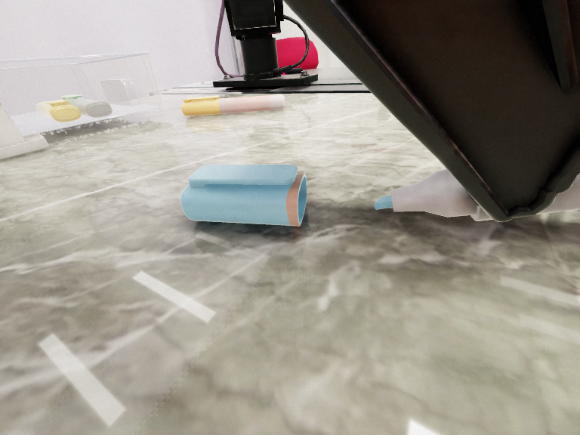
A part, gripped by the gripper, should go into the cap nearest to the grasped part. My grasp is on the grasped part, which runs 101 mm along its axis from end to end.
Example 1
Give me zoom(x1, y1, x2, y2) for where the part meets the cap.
zoom(250, 120, 480, 350)
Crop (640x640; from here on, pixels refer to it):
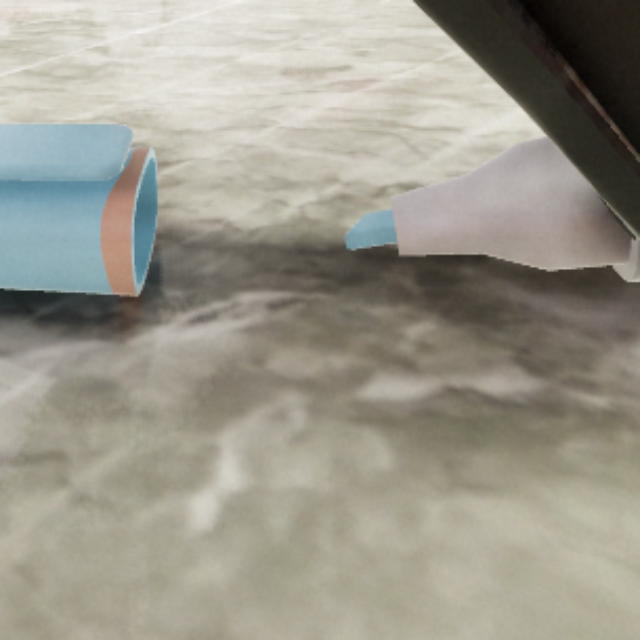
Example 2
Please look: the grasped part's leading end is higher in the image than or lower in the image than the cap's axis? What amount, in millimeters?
lower, 1.6 mm
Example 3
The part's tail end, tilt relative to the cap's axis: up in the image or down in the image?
up
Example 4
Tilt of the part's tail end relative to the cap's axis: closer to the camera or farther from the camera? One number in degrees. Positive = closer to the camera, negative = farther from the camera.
11
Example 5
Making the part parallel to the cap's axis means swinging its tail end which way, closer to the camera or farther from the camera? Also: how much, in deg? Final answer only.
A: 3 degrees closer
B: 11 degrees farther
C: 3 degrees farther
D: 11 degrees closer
B
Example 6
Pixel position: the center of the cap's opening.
(146, 218)
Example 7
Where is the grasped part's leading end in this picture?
(345, 237)
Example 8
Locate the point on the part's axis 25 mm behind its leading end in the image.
(573, 201)
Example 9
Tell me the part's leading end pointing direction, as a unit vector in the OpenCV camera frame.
[-0.91, 0.14, 0.39]
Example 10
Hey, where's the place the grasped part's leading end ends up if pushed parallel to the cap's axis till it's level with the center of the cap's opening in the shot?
(147, 231)
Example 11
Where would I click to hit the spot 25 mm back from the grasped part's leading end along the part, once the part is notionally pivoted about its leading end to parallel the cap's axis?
(560, 243)
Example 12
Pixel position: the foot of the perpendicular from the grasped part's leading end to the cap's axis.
(348, 224)
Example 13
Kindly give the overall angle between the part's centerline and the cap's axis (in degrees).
16 degrees
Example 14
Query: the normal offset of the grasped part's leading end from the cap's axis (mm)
2.3 mm
